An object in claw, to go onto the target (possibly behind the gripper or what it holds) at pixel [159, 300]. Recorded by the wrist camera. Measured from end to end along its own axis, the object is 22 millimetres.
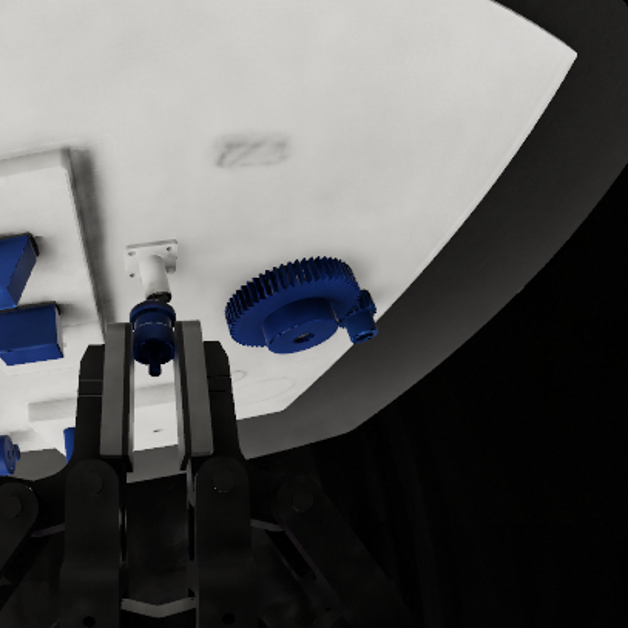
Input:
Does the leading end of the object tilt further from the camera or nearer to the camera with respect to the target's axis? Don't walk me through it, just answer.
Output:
further

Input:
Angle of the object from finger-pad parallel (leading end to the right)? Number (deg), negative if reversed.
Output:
-0.8

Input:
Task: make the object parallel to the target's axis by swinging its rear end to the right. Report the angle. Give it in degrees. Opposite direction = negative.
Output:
5.9

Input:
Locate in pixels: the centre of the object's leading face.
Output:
[152, 314]

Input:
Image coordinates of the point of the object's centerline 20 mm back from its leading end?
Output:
[154, 368]

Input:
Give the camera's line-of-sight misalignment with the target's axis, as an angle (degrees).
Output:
60.2 degrees

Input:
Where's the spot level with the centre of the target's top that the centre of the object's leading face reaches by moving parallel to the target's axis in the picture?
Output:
[150, 302]

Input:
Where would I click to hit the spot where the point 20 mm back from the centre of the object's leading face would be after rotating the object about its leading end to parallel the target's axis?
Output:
[163, 374]
